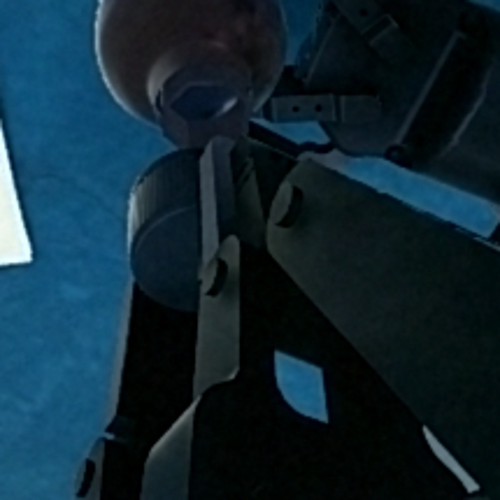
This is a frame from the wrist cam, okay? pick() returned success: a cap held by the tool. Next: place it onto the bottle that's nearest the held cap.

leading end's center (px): (195, 201)
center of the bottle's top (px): (206, 118)
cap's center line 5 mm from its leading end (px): (196, 216)
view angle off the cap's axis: 38°
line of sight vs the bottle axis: 32°
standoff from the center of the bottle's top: 22.7 mm

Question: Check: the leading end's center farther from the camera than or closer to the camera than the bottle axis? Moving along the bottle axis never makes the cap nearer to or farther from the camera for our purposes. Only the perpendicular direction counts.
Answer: farther

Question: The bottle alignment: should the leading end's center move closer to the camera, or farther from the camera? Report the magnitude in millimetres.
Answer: closer, 7.4 mm
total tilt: 1°
